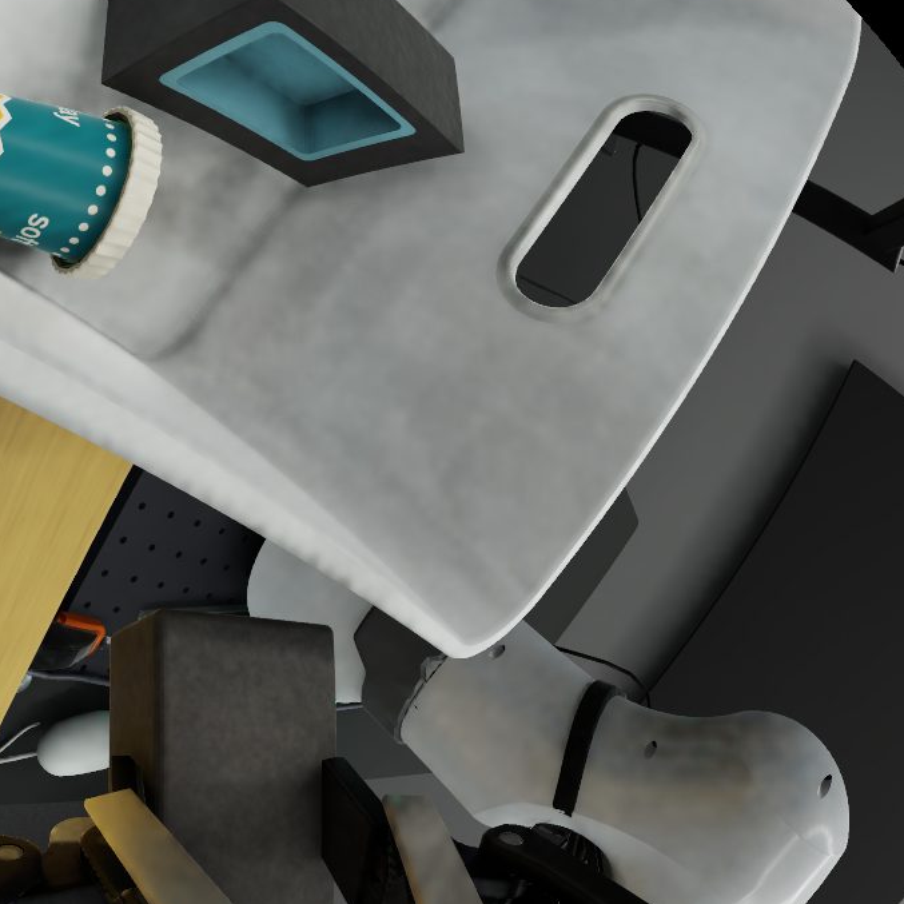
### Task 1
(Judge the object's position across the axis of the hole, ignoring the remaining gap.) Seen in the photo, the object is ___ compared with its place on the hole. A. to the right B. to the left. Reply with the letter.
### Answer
B
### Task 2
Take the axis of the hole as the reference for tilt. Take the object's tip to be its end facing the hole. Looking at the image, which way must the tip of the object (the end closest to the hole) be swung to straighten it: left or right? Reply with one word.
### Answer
right
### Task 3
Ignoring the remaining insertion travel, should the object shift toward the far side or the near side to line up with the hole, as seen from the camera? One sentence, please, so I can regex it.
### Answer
It should shift toward the near side.
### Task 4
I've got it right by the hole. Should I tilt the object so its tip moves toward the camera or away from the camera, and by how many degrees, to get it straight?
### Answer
Tip toward the camera, 21°
